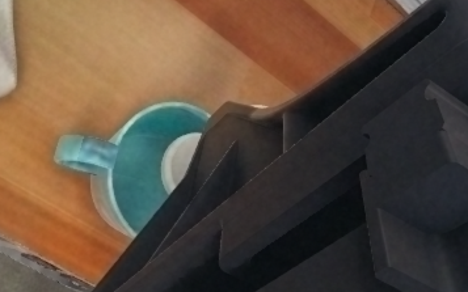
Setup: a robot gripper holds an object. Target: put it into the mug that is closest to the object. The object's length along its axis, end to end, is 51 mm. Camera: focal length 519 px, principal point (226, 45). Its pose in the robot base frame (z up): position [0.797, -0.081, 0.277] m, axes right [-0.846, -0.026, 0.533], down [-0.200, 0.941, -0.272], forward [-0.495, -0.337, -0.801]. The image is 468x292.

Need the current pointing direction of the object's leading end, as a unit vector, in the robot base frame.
[-0.05, 0.05, -1.00]
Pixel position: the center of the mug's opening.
(179, 174)
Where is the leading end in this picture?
(194, 171)
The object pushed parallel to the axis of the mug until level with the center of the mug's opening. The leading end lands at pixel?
(190, 172)
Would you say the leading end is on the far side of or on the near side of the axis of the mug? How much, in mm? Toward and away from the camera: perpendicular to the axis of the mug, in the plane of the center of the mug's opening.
far side, 5.1 mm
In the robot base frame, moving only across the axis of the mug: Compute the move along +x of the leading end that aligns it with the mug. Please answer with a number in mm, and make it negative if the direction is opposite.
5.0
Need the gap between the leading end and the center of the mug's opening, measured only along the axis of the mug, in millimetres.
3.5 mm
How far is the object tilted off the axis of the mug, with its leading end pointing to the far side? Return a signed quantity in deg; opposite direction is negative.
2
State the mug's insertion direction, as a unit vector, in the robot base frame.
[0.00, 0.00, -1.00]
